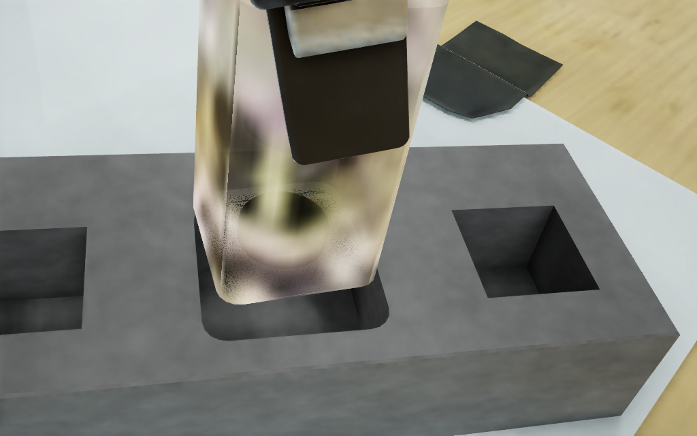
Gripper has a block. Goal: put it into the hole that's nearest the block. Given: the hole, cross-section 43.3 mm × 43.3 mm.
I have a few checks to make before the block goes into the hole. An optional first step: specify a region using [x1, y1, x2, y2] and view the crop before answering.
[100, 0, 520, 420]
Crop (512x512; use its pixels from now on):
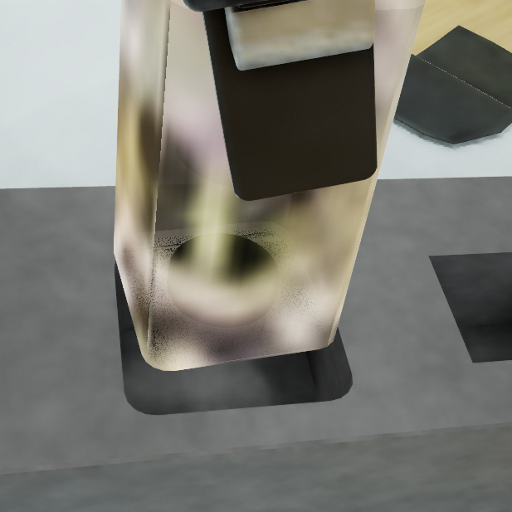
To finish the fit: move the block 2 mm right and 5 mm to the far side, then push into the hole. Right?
No. That move goes the wrong way. Tilt the block's tail end 2° to the near side, pivoting on its lower end. Twist it 7° clockwise, as seen from its tail end. Shift the block 2 mm right and 5 mm to the near side. Then guide it straight in.
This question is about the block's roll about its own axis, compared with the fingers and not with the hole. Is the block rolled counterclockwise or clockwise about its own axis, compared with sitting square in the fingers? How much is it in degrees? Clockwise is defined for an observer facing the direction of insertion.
counterclockwise, 8°
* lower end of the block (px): (221, 292)
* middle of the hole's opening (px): (229, 319)
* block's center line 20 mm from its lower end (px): (232, 216)
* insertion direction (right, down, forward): [-0.13, 0.71, 0.69]
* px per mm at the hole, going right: 5.0
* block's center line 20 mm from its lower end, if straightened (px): (229, 218)
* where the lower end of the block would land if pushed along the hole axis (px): (220, 300)
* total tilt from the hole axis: 2°
